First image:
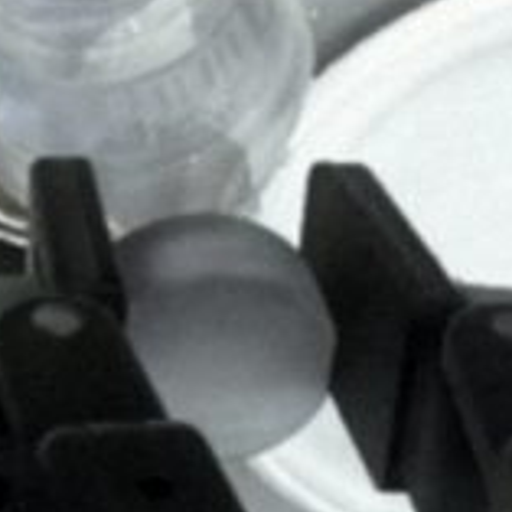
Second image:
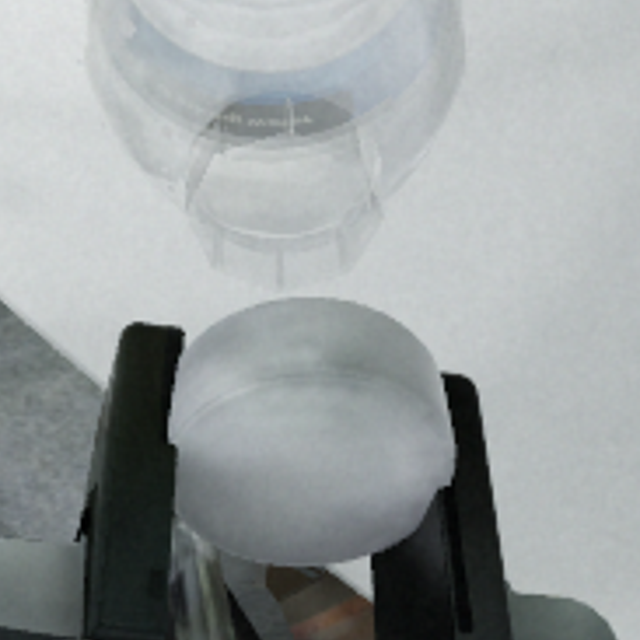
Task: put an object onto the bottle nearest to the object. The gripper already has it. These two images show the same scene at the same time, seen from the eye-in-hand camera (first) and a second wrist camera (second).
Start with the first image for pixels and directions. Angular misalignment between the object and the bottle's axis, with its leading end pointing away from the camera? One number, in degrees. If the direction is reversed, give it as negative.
-1
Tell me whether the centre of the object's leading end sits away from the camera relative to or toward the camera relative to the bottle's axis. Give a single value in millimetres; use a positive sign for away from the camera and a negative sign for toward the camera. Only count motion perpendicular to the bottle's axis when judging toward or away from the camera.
-6
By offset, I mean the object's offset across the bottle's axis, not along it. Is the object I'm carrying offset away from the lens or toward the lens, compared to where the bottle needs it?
It's offset toward the lens.
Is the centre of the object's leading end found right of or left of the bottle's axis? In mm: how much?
Left, 1 mm
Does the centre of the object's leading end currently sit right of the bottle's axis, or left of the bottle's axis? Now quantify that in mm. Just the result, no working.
Left, 1 mm
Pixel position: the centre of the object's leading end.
(191, 309)
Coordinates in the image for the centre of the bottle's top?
(172, 225)
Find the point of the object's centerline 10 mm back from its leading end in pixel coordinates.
(206, 364)
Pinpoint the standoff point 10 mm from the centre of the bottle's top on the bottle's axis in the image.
(185, 268)
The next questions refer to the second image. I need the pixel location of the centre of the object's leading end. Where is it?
(303, 399)
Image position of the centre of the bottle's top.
(286, 216)
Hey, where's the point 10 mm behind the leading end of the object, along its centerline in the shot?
(307, 466)
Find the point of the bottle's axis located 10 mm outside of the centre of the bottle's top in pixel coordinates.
(289, 266)
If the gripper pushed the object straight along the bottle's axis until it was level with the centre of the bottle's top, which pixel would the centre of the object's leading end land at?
(295, 256)
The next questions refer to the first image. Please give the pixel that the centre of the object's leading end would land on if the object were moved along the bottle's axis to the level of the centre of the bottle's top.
(158, 191)
